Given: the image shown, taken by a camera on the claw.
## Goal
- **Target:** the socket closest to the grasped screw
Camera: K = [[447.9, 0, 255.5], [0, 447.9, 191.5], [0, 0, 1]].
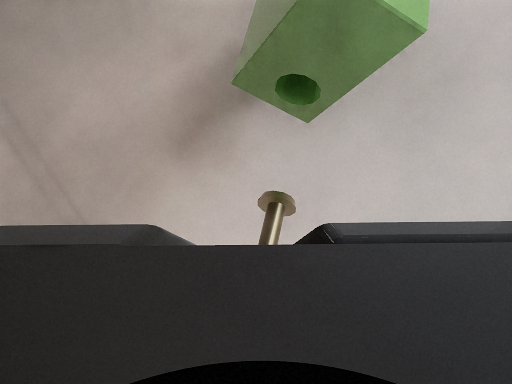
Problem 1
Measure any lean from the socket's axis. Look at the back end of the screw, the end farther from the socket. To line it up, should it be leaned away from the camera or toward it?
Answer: Away
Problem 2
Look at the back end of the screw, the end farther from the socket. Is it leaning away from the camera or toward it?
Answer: Toward it
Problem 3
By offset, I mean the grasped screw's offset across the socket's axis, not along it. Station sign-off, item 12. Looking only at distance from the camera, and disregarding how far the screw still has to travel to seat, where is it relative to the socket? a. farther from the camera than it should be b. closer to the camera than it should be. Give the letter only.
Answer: a
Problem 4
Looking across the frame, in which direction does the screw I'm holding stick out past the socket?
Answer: To the right.
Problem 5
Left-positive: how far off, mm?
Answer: -1 mm
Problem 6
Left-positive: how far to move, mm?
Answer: 1 mm
